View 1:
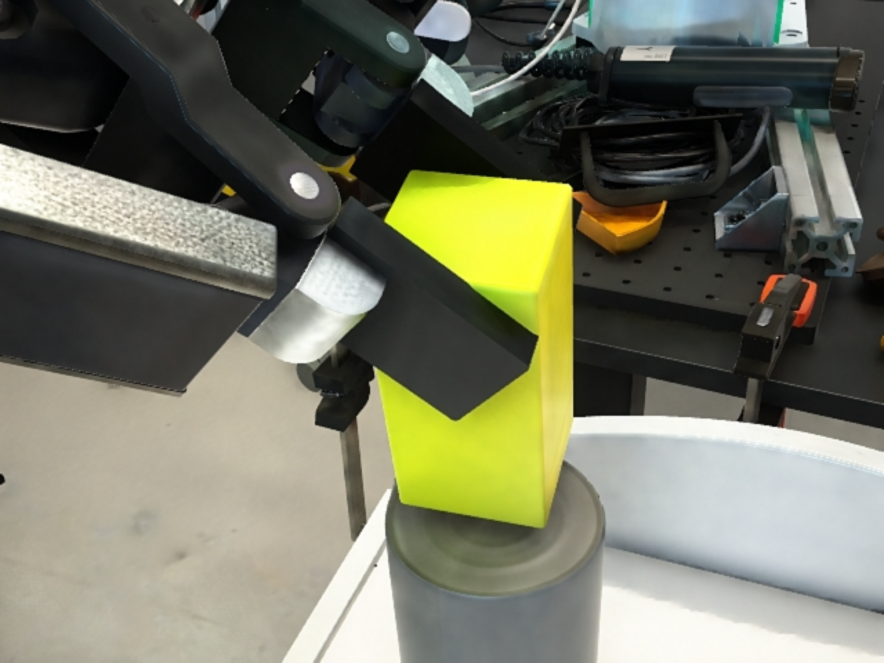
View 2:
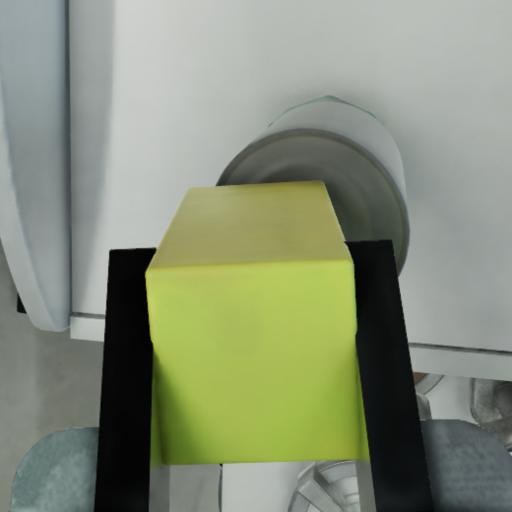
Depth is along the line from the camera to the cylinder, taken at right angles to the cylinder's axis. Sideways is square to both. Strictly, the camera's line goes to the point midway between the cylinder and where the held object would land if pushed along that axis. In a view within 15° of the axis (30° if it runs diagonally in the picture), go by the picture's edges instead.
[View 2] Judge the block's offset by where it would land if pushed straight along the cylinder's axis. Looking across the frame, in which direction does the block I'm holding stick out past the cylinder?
To the left.
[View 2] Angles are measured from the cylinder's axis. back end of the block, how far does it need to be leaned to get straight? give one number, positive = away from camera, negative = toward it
+4°
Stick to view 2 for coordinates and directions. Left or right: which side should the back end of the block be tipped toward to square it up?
Left
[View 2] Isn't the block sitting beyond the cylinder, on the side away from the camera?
Yes
